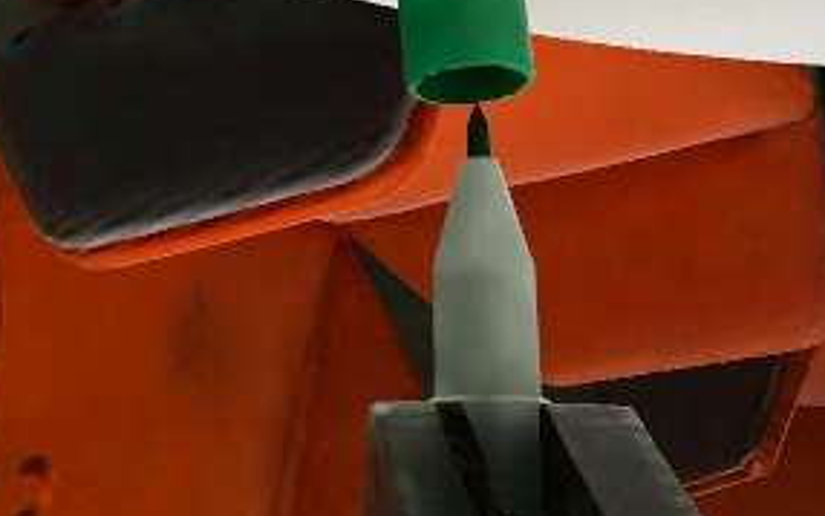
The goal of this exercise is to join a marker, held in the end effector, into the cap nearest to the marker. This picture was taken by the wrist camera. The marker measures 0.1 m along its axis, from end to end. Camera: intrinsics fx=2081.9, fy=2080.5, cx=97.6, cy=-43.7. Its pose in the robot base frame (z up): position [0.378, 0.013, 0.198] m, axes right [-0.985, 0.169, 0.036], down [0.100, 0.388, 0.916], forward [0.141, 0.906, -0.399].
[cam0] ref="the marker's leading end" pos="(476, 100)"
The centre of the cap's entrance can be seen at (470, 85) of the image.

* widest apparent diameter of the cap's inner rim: 111 px
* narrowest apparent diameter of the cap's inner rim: 36 px
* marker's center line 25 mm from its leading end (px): (488, 403)
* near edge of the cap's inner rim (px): (468, 66)
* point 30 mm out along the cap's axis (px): (511, 443)
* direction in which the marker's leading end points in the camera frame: [0.01, -0.97, 0.24]
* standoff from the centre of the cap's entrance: 1 mm
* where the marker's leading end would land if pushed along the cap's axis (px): (474, 84)
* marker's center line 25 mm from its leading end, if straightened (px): (510, 397)

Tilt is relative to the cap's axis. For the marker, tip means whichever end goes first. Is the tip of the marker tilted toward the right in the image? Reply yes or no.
yes

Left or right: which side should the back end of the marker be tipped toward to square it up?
Right

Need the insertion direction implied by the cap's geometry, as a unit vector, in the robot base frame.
[0.00, 0.00, -1.00]

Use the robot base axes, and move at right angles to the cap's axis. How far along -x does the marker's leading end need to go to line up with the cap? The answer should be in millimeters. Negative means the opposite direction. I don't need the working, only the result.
0

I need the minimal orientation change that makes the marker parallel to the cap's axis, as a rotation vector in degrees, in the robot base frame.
[9, -4, 0]

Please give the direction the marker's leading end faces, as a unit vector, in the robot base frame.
[-0.07, -0.16, -0.98]

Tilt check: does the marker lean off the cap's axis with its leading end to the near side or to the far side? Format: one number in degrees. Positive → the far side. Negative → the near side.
-9
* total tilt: 10°
